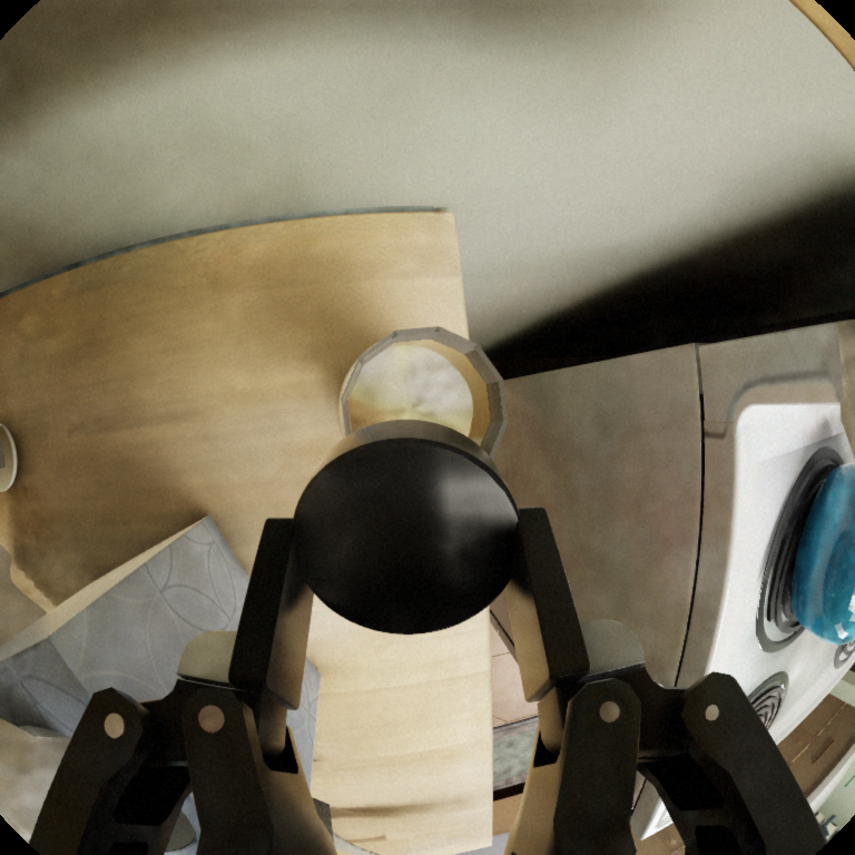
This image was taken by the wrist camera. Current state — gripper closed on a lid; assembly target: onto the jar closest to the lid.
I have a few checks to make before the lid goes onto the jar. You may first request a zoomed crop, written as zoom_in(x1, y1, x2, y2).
zoom_in(100, 300, 630, 830)
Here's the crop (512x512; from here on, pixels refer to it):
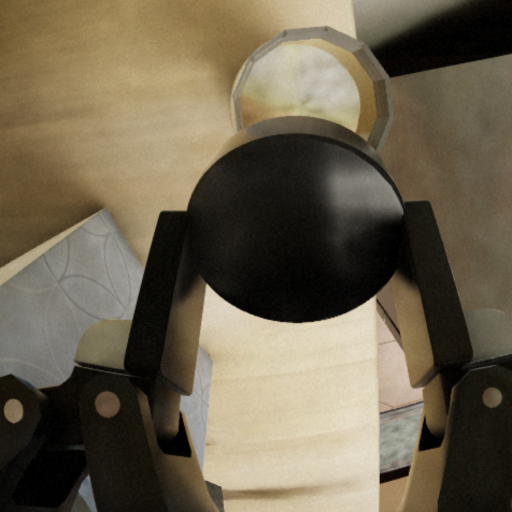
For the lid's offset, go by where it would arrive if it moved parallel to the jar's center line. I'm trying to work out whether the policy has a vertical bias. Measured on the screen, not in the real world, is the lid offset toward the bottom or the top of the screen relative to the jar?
Bottom
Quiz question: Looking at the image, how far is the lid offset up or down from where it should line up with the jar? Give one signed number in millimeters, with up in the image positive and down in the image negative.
-25.7 mm
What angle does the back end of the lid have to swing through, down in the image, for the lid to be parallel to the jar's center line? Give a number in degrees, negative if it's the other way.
-12
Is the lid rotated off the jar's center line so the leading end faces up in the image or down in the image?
Up
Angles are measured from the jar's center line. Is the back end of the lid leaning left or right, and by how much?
Left, 7°
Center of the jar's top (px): (316, 107)
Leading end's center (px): (296, 212)
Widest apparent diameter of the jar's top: 164 px
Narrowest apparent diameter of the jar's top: 158 px
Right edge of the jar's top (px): (394, 107)
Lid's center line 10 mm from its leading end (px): (296, 233)
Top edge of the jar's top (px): (316, 25)
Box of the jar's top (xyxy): [234, 27, 392, 187]
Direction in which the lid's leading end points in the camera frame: [-0.04, -0.25, 0.97]
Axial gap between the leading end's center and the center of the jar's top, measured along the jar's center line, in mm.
Hard to tell when looking along the axis: about 0 to 10 mm. A side view would settle it.
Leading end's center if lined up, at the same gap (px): (321, 106)
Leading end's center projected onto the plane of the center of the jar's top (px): (293, 205)
